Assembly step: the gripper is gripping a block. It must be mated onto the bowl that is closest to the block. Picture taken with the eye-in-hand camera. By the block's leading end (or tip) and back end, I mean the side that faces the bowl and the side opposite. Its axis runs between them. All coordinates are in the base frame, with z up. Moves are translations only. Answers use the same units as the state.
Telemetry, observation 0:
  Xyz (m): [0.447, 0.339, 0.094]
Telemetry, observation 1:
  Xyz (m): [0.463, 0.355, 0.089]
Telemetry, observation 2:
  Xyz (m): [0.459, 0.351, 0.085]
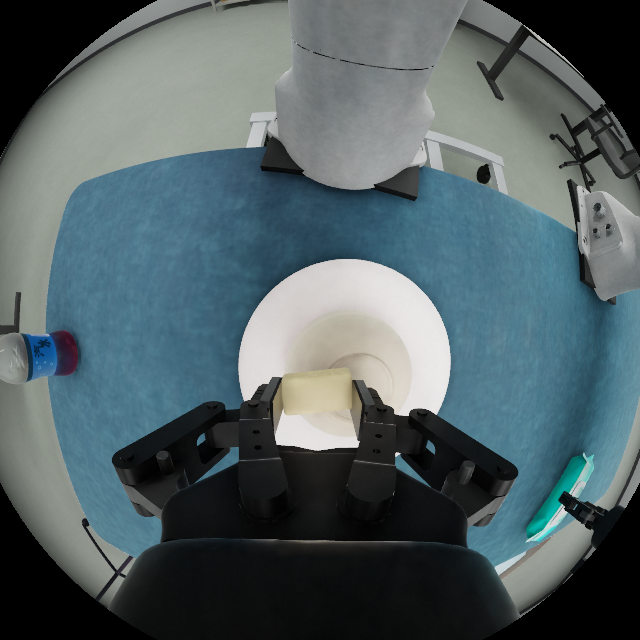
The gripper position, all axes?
[0.459, 0.351, 0.085]
